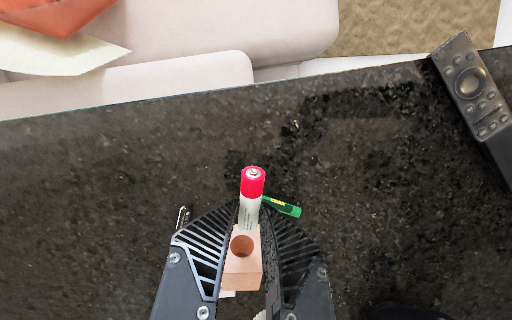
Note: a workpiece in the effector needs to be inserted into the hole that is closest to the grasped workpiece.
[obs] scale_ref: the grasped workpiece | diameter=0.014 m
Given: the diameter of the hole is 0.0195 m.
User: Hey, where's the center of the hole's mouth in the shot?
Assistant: x=242, y=245
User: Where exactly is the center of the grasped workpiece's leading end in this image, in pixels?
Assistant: x=247, y=225
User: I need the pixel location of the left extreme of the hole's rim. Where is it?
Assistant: x=230, y=244
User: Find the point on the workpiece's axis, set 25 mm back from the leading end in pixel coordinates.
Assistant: x=250, y=201
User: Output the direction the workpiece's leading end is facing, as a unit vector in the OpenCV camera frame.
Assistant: [-0.09, 0.80, 0.59]
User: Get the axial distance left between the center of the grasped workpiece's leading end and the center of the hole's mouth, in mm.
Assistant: 30.3
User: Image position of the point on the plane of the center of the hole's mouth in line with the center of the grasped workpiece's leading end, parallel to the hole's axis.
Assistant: x=245, y=246
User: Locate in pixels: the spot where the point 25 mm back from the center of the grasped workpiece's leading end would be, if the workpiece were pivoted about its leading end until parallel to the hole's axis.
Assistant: x=249, y=203
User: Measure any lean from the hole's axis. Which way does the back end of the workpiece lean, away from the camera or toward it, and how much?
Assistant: Away from the camera, 4 degrees.
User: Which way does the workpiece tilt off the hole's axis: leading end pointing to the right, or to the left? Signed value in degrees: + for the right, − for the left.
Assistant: -1
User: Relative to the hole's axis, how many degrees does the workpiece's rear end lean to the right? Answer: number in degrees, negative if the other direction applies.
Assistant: 1
